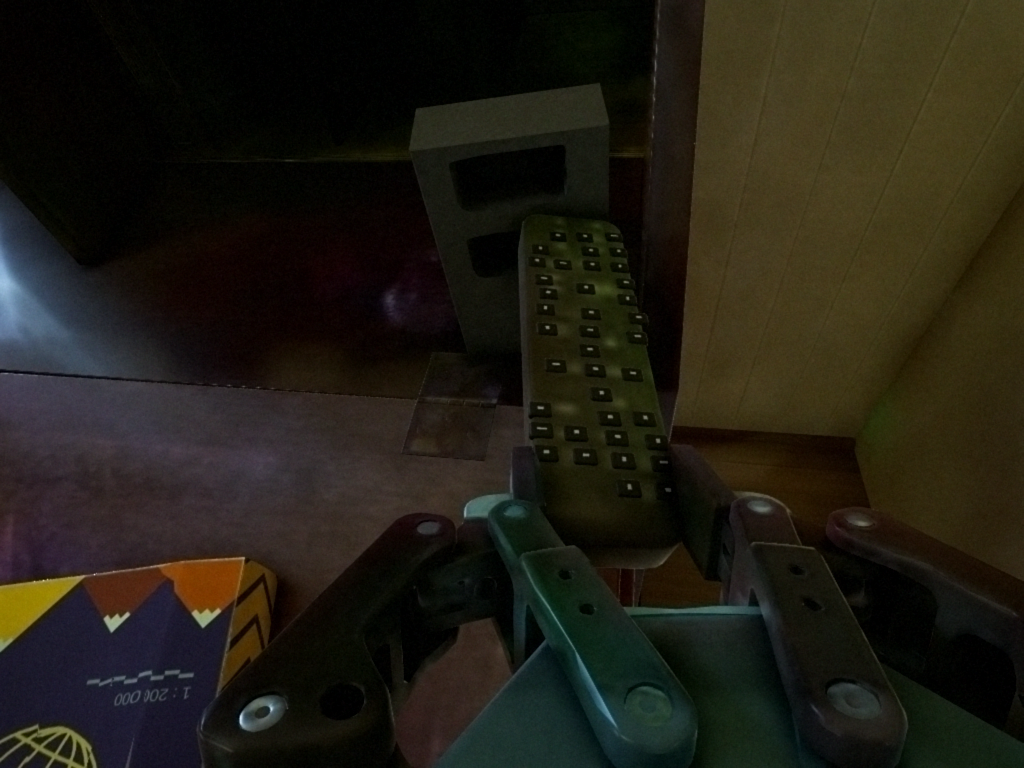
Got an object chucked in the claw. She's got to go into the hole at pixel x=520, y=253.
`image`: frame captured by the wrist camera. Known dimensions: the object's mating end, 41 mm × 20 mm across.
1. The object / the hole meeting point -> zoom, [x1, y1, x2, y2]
[240, 10, 770, 540]
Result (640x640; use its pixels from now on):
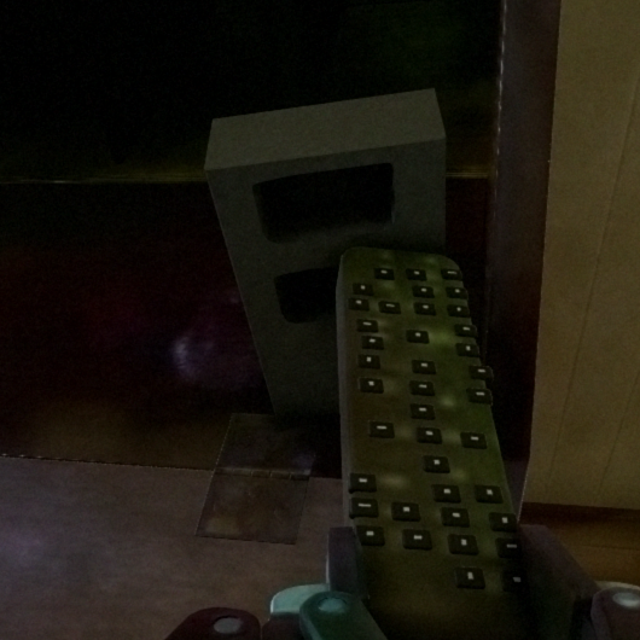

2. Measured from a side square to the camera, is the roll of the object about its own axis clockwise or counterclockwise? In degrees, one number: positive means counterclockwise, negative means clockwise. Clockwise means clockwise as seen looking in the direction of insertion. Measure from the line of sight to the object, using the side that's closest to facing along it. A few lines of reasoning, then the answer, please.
Across its leading end, its midline runs from (346, 265) to (442, 274)
Square to the camera, that would run from (346, 277) to (443, 262)
So it's rolled about 18° clockwise
So: -18

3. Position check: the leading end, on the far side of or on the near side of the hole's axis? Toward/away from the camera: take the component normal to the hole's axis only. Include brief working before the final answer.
Leading end at (394, 270), hole at (338, 293)
Gap along the axis ≈ 2.1 mm
Pushed straight in, it lands at (394, 266)
Its miss has a component of 21.4 px to the near side
Scale that way ≈ 2.25 px/mm
Offset = 21.4 / 2.25 = 9.5 mm
So: near side

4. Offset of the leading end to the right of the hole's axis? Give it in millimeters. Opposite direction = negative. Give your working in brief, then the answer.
Leading end at (394, 270), hole at (338, 293)
Gap along the axis ≈ 2.1 mm
Pushed straight in, it lands at (394, 266)
Its miss has a component of 57.2 px right
Scale that way ≈ 2.78 px/mm
Offset = 57.2 / 2.78 = 20.6 mm
So: +20.6

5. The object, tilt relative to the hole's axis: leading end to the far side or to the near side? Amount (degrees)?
1 degree to the far side

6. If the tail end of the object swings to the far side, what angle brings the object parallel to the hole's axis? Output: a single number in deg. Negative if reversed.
+1

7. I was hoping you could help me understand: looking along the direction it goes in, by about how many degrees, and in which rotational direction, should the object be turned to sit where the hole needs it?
15° counterclockwise

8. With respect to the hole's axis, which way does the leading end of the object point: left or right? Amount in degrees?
0 degrees

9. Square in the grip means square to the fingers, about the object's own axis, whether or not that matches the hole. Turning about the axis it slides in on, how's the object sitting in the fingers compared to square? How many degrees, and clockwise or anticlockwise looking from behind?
6 degrees clockwise

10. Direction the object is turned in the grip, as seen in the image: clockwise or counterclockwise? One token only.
clockwise
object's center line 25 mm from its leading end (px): (400, 316)
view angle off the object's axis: 37 degrees
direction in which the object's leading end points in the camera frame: [-0.02, -0.78, 0.63]
